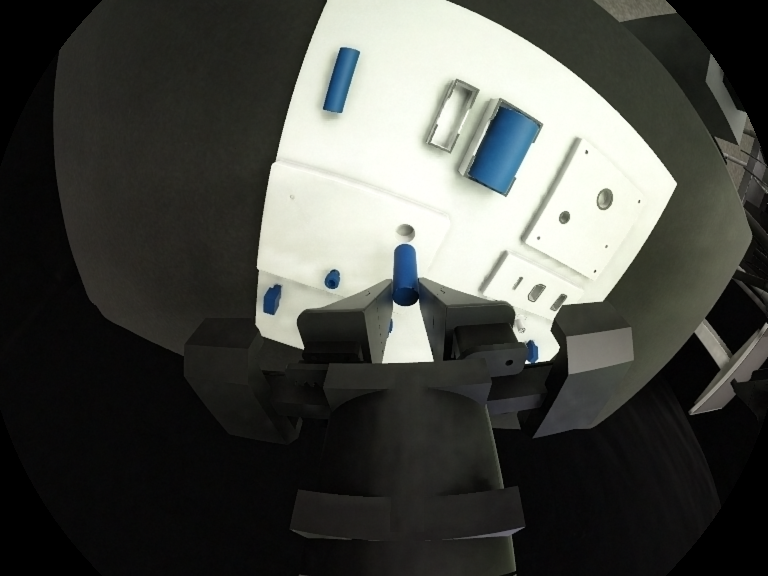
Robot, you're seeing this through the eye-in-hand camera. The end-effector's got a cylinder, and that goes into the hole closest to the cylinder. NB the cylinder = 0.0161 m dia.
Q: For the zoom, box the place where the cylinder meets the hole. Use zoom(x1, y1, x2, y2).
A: zoom(340, 210, 460, 330)
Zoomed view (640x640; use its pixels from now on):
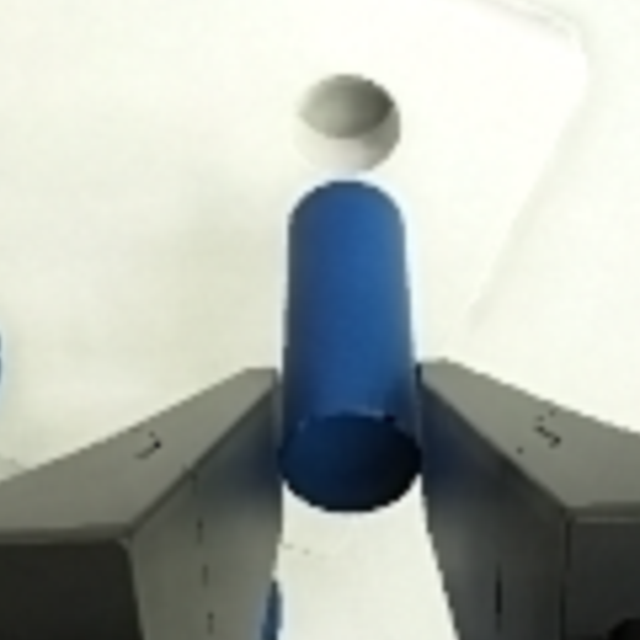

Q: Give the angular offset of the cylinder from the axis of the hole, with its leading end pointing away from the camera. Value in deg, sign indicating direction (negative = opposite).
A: -4

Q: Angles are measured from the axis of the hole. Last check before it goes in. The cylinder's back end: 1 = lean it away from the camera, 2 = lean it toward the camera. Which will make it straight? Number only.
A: 2

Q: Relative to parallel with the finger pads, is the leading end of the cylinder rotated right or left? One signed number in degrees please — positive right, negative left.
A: +1

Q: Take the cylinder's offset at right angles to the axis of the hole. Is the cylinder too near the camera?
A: No

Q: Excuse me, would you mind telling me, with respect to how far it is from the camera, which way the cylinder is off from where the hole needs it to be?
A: Too far from the camera
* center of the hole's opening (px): (344, 126)
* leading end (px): (346, 227)
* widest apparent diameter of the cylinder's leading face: 117 px
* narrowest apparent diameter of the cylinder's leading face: 98 px
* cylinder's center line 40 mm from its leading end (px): (349, 412)
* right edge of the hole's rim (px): (400, 124)
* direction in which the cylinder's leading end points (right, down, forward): [0.05, -0.64, 0.77]
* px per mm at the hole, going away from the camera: 6.0
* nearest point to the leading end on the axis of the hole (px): (348, 203)
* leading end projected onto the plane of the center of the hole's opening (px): (343, 149)
